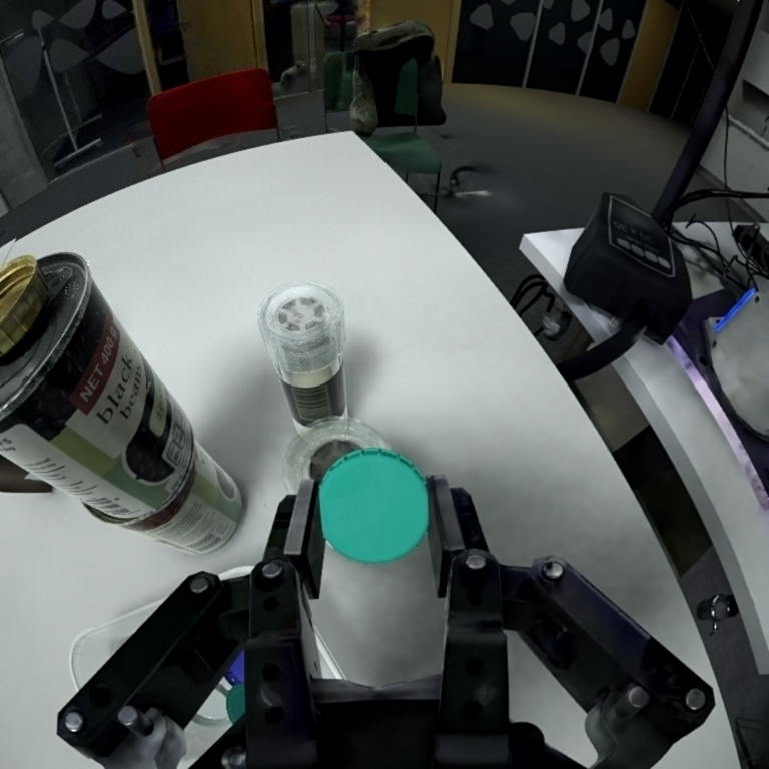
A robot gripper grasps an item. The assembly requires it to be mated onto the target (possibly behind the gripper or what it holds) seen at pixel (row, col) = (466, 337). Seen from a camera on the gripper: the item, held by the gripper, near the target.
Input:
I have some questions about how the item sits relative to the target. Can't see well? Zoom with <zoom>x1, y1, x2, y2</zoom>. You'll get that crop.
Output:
<zoom>210, 280, 580, 650</zoom>
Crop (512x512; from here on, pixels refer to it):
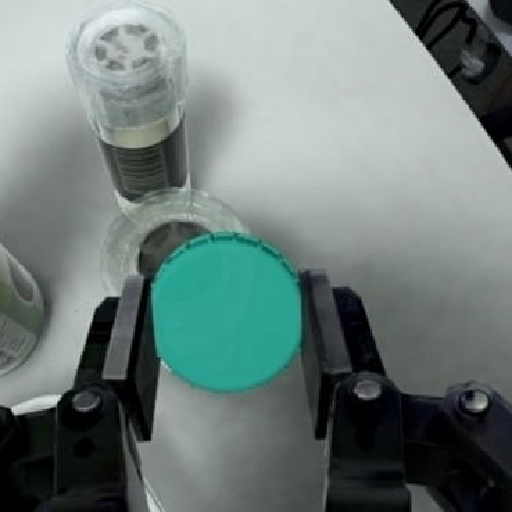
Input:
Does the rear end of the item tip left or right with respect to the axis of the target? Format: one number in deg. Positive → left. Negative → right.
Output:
+5
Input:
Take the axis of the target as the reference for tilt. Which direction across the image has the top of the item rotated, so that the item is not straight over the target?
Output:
Left
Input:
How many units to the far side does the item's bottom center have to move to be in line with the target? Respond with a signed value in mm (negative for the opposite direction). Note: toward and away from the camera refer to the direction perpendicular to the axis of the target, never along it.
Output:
+20
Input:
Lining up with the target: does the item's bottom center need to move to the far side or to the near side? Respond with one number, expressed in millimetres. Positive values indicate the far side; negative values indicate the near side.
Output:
+20
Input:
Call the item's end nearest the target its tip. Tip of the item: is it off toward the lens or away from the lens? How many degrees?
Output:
Away from the lens, 28°
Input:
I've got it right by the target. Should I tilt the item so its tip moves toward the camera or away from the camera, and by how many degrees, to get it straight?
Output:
Tip toward the camera, 28°
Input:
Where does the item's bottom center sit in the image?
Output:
(226, 309)
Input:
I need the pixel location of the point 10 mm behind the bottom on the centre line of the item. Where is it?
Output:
(226, 319)
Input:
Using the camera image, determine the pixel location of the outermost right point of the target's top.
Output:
(256, 249)
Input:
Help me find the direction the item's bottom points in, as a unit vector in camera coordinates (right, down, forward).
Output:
[-0.01, 0.08, 1.00]
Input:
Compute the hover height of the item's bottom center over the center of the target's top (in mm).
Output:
13
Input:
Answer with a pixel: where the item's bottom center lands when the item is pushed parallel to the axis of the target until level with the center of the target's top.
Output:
(226, 320)
